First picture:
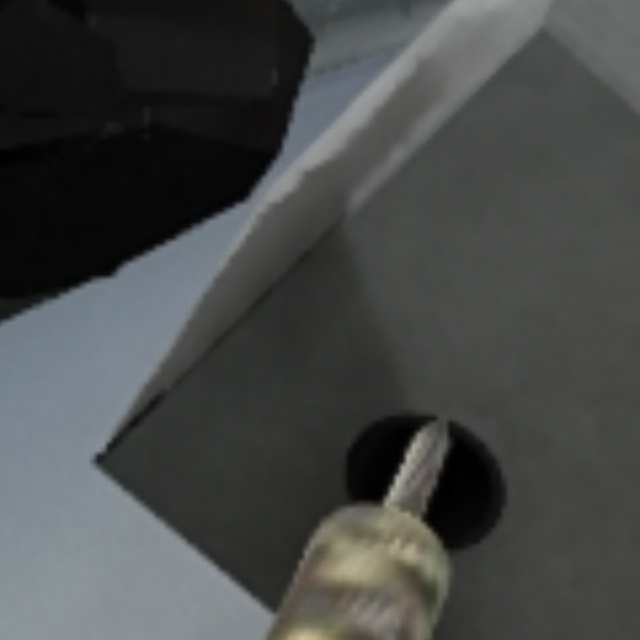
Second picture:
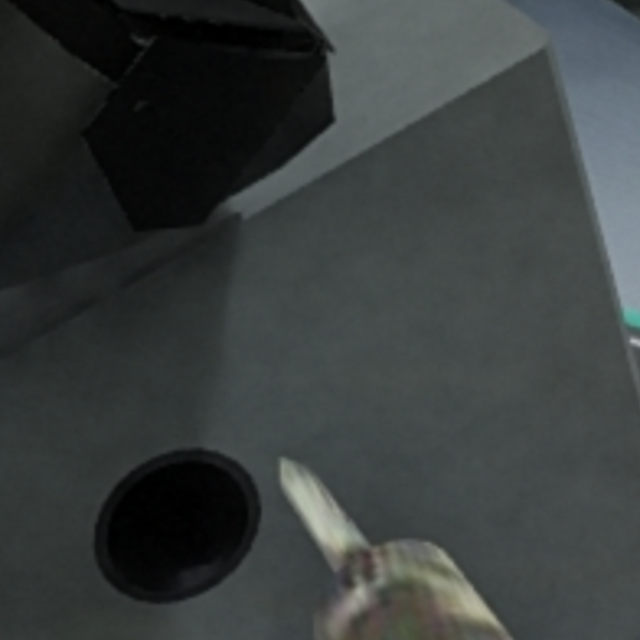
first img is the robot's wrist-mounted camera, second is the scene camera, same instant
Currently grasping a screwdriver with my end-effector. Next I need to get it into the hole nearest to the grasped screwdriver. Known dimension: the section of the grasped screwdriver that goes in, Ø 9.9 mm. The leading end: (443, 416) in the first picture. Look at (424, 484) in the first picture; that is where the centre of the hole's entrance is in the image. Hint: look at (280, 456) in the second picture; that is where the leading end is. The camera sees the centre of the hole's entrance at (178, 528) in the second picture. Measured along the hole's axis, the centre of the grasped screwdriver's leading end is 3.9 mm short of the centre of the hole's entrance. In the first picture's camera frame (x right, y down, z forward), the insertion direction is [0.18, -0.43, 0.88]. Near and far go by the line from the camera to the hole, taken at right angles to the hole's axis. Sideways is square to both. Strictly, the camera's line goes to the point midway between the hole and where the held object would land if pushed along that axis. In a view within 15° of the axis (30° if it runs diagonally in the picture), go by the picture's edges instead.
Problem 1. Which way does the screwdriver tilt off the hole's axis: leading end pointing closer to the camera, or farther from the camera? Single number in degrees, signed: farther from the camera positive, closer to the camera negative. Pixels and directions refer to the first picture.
-1
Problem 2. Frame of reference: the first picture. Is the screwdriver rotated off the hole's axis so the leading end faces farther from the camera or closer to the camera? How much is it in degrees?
closer, 1°
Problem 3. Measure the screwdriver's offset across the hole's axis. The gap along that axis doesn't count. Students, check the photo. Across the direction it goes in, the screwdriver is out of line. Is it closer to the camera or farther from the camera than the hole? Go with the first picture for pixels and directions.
Closer
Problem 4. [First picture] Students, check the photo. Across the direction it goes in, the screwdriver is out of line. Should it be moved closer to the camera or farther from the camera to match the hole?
Farther
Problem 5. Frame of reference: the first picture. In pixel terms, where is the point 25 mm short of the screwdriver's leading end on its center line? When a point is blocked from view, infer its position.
(357, 617)
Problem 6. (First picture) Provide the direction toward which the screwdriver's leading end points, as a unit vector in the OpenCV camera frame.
[0.18, -0.46, 0.87]
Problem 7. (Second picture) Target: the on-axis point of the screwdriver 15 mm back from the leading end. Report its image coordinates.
(362, 573)
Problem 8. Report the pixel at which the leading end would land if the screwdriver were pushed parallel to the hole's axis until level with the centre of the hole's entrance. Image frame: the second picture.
(259, 429)
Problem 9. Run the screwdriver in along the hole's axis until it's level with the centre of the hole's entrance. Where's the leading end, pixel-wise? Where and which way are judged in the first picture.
(455, 389)
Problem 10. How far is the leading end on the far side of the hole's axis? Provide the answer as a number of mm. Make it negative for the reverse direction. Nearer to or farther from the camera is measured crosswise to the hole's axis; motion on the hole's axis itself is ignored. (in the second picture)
-2.8
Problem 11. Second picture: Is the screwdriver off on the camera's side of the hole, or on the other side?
the camera's side
